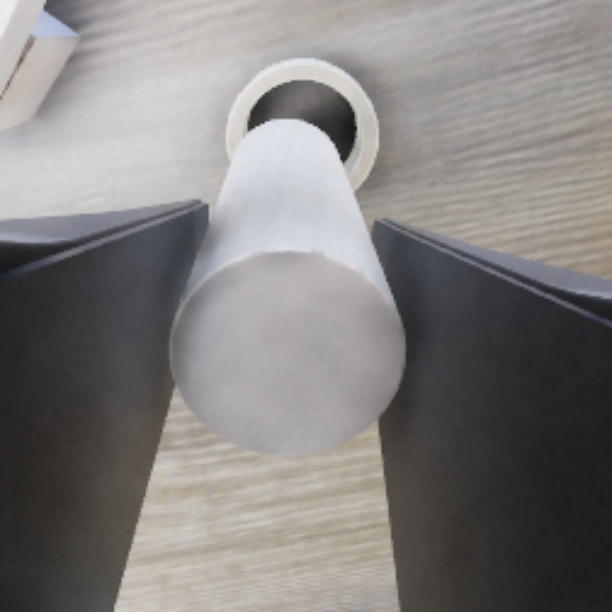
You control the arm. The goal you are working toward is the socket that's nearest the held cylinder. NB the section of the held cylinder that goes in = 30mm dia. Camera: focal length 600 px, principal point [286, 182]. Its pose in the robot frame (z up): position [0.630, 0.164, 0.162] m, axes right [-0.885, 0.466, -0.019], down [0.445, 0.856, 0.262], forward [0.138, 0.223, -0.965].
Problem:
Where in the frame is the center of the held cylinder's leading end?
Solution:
[286, 173]

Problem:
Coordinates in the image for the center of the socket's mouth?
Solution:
[302, 139]

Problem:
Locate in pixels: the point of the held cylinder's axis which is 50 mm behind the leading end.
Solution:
[286, 240]

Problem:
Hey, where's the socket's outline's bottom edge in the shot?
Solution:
[301, 198]

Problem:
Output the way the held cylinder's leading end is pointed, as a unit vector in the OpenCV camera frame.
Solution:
[0.00, -0.27, 0.96]

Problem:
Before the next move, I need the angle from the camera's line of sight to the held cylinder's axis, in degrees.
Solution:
15 degrees

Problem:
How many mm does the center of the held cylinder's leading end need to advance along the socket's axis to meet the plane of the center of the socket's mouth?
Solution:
Hard to tell from nearly end-on: probably 0 to 16 mm. A side view would help.

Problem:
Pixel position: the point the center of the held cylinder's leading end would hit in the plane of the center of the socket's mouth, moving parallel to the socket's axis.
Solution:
[286, 169]

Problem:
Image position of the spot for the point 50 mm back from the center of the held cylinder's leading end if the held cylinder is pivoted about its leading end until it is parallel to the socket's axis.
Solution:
[281, 238]

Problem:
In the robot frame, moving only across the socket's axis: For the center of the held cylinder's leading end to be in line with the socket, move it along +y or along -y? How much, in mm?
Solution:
-y, 5.5 mm

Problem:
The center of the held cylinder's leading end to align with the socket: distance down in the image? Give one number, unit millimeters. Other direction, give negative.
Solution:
-8.5

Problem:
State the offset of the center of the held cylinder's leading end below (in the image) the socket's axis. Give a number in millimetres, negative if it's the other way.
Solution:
8.5

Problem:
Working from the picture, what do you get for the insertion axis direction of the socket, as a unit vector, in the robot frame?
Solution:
[0.00, 0.00, -1.00]

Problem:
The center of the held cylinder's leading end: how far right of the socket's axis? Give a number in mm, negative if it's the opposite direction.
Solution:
-4.3

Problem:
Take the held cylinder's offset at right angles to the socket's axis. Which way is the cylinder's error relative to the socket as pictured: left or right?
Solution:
Left

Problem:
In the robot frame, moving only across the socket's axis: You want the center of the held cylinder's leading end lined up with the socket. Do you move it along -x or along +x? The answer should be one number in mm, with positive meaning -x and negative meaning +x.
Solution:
7.7
